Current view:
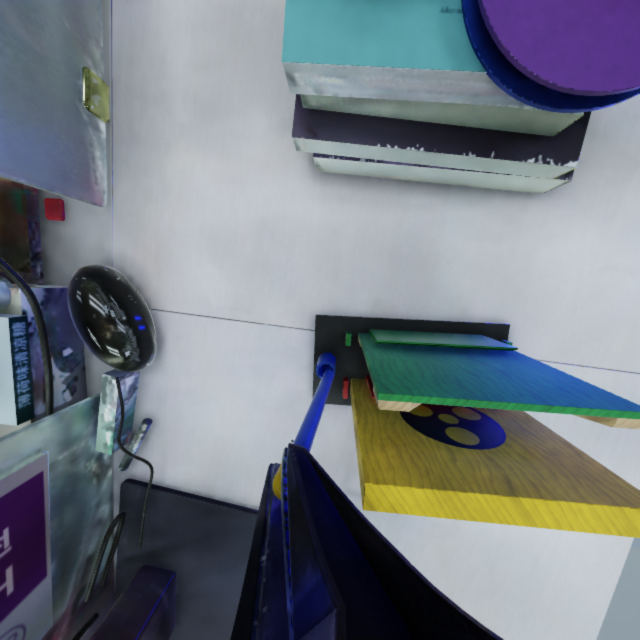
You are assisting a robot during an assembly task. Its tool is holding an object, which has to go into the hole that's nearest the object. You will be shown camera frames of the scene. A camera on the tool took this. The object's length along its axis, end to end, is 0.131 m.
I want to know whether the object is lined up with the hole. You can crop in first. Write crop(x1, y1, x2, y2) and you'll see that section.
crop(270, 320, 370, 420)
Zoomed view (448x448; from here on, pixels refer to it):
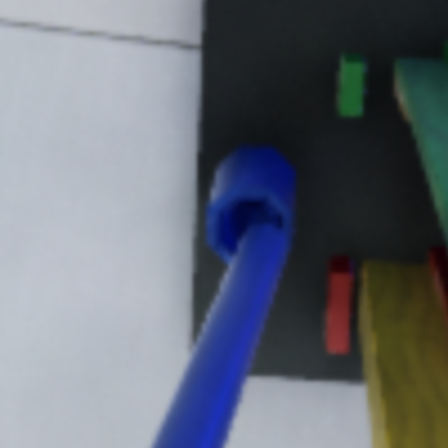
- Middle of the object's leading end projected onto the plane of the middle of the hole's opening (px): (267, 233)
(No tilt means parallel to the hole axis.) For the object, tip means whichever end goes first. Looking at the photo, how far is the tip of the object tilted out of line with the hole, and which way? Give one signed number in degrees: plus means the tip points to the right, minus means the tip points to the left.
5.9°
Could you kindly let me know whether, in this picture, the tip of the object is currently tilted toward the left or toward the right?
The tip is tilted toward the right.
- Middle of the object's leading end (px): (266, 239)
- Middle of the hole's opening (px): (249, 228)
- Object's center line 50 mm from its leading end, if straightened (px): (255, 351)
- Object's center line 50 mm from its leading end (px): (222, 355)
